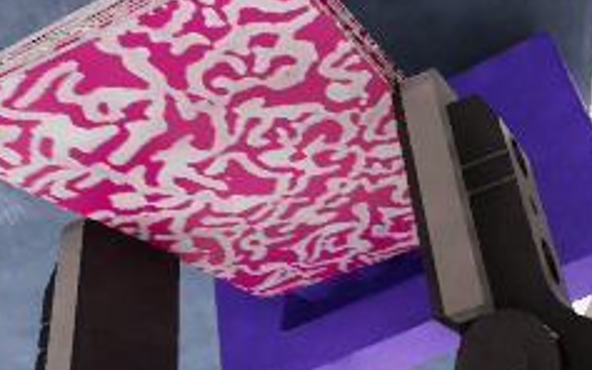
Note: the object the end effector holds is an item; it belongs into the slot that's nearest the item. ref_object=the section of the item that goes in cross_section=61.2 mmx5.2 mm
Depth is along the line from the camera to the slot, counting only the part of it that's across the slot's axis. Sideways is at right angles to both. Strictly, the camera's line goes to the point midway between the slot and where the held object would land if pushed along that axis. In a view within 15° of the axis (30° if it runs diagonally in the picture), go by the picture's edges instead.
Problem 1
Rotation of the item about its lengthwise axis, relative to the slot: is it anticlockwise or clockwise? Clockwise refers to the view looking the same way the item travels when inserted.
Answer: Clockwise

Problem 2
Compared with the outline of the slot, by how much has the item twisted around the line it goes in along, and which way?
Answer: Clockwise, 4°.

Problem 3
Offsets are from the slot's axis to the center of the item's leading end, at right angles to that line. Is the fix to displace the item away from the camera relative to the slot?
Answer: No

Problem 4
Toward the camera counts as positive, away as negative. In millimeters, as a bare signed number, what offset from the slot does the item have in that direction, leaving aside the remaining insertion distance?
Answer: -2.9

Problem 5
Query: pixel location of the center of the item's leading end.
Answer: [384, 250]

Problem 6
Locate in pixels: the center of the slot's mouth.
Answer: [401, 261]

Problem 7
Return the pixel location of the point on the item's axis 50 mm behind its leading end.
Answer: [248, 159]

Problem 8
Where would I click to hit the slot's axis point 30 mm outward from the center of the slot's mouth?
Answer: [331, 215]

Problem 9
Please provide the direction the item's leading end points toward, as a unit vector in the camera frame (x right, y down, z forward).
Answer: [0.42, 0.44, 0.79]

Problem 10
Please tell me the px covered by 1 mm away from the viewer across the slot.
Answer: 3.9

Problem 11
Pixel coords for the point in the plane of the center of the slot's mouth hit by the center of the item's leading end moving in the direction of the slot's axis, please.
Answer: [391, 255]

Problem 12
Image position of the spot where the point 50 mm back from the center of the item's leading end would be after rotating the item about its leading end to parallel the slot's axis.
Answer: [245, 159]

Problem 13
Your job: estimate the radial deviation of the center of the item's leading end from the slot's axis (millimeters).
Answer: 2.9 mm
